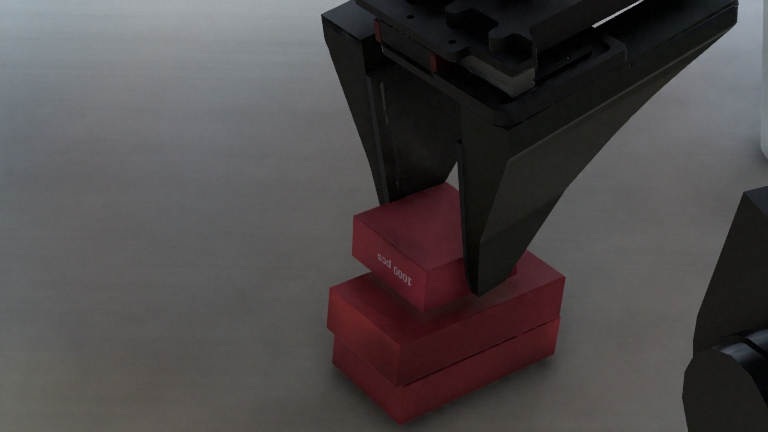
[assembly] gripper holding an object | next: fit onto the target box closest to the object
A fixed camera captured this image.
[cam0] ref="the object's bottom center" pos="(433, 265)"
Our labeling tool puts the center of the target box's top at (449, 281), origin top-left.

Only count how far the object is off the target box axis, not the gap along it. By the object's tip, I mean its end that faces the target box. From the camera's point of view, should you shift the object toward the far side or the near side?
The near side
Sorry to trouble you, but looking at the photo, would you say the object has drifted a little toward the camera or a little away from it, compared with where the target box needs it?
away
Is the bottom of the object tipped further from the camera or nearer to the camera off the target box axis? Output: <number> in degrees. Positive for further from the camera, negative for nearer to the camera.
0
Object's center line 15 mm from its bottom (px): (436, 228)
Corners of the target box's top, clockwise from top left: (328, 286), (493, 223), (567, 276), (399, 347)
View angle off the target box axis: 55°
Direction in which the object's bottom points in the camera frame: [-0.04, 0.84, 0.55]
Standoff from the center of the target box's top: 1.6 mm
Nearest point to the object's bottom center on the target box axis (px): (449, 277)
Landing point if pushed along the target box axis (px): (433, 268)
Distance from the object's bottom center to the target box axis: 8.8 mm
